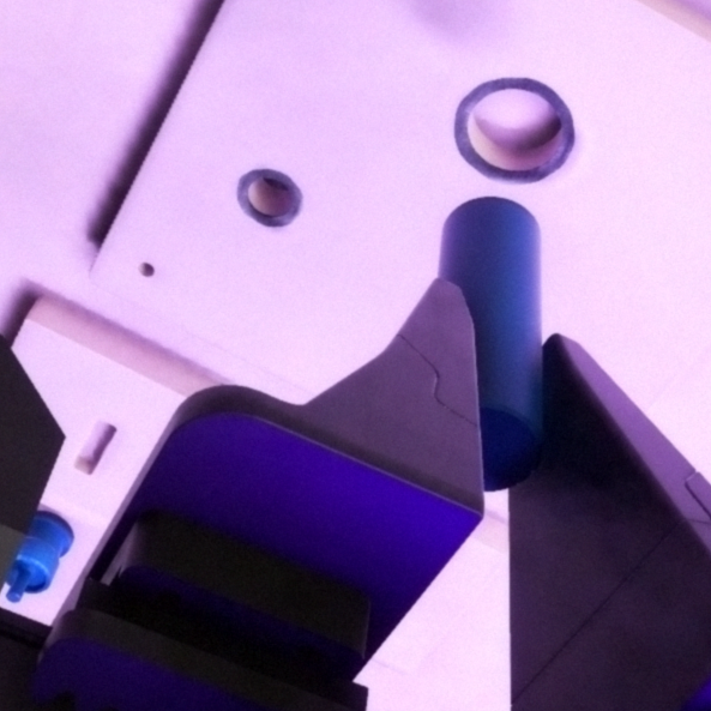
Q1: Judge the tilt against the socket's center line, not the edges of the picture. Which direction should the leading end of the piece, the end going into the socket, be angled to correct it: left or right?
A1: right
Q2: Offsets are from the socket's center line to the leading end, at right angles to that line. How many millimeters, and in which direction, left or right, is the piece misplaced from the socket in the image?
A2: 1 mm, left
